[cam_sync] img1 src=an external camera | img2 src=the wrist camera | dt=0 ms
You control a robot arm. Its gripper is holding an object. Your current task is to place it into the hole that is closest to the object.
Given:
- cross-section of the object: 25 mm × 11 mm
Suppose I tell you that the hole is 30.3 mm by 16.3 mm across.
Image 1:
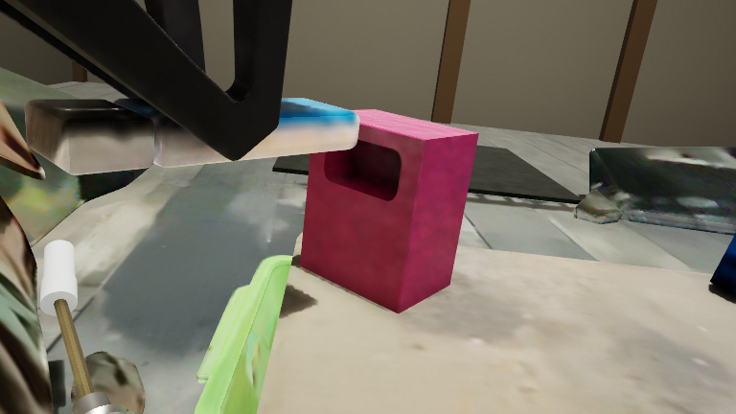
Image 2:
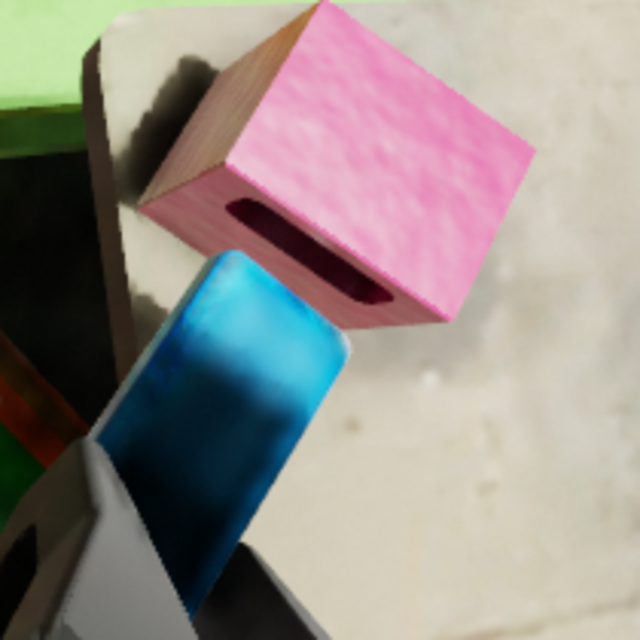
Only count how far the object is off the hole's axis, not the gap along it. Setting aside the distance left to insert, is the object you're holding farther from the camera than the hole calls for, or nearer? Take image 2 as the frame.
Nearer

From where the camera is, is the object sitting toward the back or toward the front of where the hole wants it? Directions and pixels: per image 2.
front

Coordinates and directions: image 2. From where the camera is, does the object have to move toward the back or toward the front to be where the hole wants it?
back

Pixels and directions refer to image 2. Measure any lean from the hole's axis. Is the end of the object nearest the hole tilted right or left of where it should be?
right

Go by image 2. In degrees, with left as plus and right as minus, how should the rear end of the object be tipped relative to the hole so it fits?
-4°
